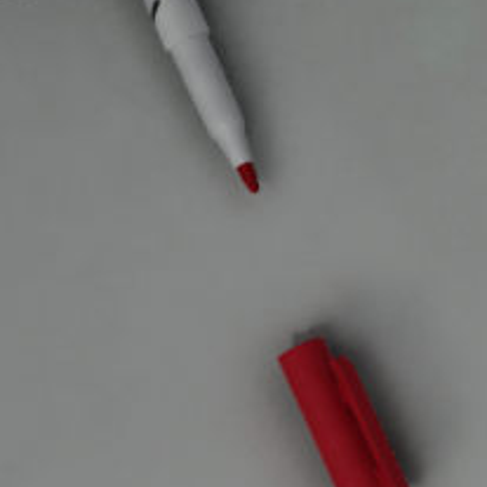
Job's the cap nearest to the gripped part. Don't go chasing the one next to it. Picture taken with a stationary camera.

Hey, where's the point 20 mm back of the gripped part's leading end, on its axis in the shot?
[217, 107]
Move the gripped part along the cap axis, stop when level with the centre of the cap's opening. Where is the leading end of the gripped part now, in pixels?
[324, 337]
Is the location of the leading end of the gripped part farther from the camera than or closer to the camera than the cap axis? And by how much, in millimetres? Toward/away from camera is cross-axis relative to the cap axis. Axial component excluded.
Hard to tell from this view: somewhere between 2.0 mm closer and 16.0 mm farther. I'd look again from closer, or from another side.
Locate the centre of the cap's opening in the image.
[299, 347]
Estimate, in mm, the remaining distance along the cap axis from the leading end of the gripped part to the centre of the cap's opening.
34.2 mm
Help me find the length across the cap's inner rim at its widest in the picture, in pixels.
44
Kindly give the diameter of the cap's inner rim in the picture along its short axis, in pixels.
5
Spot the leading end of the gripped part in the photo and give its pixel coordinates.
[256, 193]
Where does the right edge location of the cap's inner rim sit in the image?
[320, 337]
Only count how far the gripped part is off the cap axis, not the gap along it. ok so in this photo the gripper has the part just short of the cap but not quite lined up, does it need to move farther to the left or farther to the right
farther to the left
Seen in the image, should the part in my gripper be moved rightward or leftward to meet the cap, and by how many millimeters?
Leftward, 5.6 mm
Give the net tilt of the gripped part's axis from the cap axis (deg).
2
